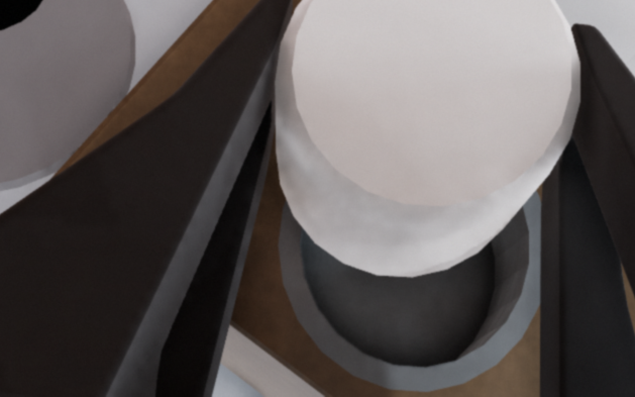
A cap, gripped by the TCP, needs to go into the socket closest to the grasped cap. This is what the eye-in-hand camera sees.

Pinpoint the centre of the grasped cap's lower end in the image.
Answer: (405, 141)

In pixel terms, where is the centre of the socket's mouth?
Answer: (417, 238)

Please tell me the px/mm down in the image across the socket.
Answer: 6.4

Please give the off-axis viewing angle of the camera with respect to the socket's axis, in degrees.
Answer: 21°

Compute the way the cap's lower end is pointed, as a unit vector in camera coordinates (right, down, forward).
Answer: [-0.06, 0.44, 0.90]

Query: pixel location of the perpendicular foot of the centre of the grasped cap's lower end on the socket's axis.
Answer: (453, 198)

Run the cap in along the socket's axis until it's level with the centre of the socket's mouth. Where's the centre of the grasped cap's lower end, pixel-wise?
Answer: (374, 187)

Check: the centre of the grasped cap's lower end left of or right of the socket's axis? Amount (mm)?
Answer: Left, 7 mm

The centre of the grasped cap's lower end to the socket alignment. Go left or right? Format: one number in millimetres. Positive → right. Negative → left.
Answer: +7

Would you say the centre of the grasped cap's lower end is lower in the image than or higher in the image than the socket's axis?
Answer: Higher

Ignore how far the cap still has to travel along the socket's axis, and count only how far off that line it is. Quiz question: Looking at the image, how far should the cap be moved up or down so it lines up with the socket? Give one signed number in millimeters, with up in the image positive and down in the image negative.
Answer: -8 mm

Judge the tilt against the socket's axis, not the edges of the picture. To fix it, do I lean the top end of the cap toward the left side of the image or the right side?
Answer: Right side

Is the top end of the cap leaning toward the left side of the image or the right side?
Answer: Left side

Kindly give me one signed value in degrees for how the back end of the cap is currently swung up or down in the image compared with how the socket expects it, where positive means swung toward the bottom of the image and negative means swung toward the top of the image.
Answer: +3°

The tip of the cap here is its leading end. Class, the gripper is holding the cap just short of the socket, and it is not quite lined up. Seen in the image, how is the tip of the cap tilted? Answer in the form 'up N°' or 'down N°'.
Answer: up 3°
